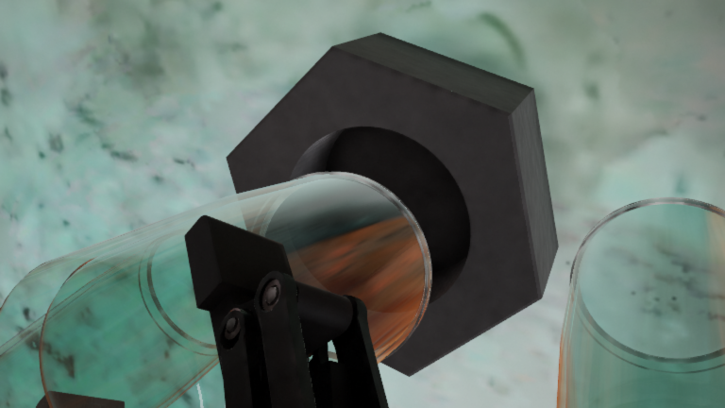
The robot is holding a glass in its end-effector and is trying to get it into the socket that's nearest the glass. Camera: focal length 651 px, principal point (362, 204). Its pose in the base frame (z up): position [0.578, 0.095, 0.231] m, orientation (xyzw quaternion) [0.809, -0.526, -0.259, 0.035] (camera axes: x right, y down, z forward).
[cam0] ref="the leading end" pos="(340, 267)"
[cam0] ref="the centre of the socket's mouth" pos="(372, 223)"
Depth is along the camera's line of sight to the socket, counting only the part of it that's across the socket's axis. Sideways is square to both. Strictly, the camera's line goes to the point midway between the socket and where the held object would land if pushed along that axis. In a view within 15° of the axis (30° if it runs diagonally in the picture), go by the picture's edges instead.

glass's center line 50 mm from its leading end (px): (261, 308)
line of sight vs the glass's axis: 28 deg
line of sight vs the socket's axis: 31 deg
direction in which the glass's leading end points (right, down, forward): [0.39, -0.13, 0.91]
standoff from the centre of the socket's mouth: 9.8 mm
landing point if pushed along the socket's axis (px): (352, 255)
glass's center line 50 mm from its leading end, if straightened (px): (264, 343)
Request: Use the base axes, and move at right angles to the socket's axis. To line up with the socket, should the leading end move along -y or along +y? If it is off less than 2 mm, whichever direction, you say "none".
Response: -y
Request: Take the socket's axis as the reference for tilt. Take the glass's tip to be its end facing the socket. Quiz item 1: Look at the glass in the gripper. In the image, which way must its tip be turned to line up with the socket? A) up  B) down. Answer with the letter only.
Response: A
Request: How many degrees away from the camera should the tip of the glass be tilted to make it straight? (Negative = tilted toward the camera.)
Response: -8°
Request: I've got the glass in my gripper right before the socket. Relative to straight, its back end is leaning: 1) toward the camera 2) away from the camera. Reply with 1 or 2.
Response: 1
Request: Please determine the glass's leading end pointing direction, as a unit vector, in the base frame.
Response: [-0.19, -0.09, -0.98]
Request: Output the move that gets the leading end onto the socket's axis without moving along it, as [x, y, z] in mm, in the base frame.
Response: [15.0, -2.7, 0.0]
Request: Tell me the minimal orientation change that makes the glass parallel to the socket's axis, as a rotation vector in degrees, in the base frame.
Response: [5, -11, 0]
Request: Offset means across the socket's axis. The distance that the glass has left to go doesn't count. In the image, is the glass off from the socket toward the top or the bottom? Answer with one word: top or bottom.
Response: bottom
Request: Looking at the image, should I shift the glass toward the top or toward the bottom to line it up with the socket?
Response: Shift it toward the top of the image.
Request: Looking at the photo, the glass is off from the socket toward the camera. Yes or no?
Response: No
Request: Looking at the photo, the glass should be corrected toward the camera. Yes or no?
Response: Yes
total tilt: 12 deg
